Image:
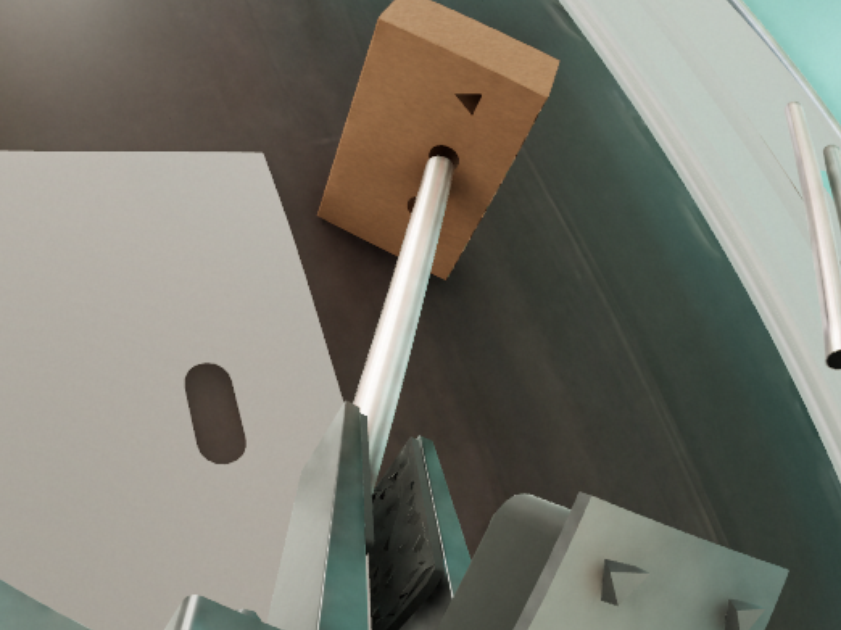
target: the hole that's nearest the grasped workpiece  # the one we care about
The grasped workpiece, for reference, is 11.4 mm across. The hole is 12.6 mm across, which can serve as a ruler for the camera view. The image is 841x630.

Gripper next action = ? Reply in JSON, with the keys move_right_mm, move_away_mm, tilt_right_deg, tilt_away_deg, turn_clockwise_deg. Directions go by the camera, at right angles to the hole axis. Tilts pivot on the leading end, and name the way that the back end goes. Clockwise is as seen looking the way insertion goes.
{"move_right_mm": -0.4, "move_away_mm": -4.1, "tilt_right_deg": -7, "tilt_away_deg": 6, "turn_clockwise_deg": 0}
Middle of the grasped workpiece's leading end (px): (440, 168)
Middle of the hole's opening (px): (443, 158)
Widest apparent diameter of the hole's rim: 32 px
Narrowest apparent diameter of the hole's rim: 25 px
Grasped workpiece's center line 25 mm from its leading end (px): (430, 204)
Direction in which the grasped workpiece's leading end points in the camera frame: [0.25, -0.57, 0.78]
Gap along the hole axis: 1 mm
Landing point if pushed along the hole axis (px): (441, 166)
